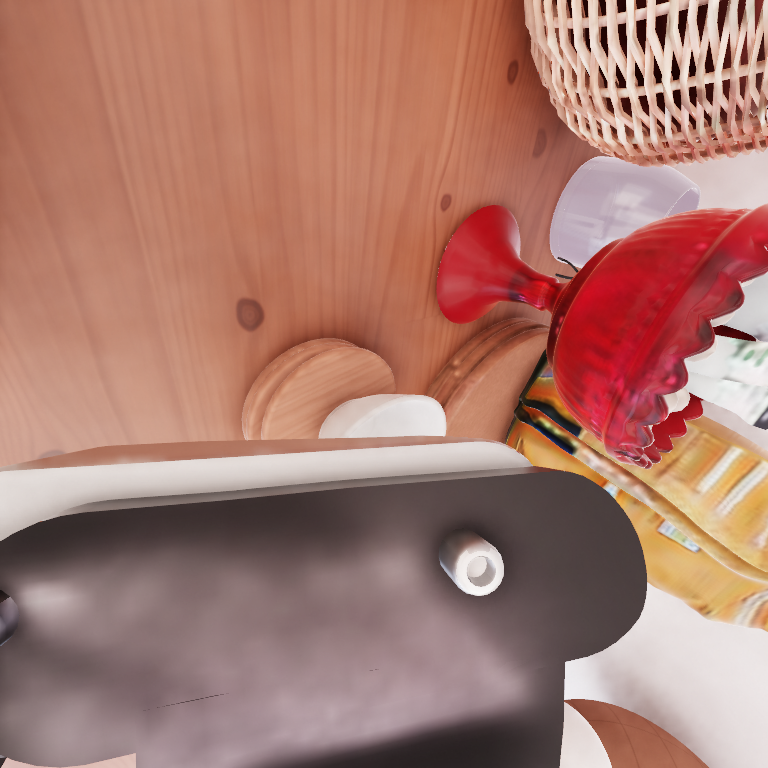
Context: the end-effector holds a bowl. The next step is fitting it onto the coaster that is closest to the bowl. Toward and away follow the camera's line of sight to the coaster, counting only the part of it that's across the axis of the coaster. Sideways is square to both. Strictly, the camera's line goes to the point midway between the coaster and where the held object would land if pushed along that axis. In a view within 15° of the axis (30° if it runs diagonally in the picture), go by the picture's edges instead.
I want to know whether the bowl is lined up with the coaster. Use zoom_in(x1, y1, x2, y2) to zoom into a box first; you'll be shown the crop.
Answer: zoom_in(190, 290, 450, 550)
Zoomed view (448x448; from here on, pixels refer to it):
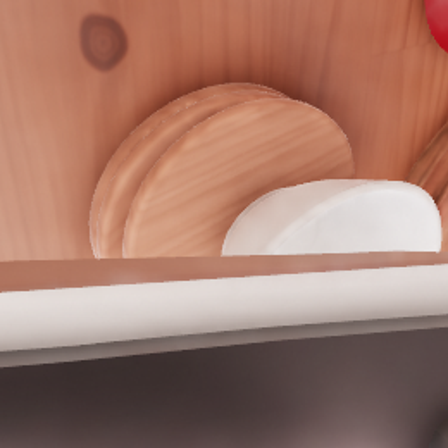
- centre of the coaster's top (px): (254, 221)
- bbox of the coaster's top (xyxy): [130, 104, 355, 325]
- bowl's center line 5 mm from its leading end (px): (280, 244)
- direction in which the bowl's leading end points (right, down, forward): [-0.60, -0.49, 0.64]
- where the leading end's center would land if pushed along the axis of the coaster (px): (266, 229)
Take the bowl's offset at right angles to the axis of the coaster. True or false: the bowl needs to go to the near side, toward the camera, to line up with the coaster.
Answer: True
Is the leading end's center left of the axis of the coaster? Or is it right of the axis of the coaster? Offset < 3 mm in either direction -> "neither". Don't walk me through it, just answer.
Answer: neither
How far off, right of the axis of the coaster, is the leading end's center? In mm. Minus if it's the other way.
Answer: 1.2
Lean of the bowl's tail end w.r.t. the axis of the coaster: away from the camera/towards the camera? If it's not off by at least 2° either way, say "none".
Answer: none
